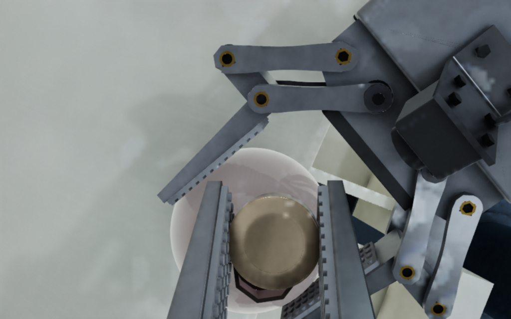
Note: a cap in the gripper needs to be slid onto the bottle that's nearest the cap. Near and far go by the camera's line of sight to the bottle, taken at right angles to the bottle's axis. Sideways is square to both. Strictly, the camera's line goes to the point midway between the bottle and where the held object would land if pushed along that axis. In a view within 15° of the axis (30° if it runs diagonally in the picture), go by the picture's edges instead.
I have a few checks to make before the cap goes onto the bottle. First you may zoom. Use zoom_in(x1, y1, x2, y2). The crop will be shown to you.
zoom_in(160, 99, 380, 319)
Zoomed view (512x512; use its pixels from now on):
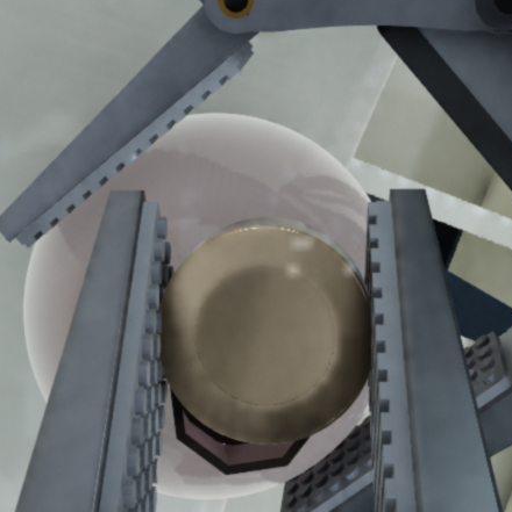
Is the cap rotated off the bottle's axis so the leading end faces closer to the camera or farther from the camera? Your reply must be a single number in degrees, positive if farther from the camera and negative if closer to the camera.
6
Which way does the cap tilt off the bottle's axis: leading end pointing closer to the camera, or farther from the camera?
farther
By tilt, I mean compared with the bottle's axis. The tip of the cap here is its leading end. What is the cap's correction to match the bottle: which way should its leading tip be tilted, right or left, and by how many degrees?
Left, 8 degrees
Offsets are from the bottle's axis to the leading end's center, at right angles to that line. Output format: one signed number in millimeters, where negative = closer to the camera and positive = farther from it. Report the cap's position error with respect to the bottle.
-9.9
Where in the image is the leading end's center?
(269, 317)
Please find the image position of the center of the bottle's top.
(248, 396)
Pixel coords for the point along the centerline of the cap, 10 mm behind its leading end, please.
(266, 329)
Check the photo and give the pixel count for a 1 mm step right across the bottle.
6.8
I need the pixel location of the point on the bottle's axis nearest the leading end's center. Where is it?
(250, 401)
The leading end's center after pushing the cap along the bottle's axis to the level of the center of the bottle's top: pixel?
(267, 313)
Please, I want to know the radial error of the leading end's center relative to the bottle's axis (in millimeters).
12.6
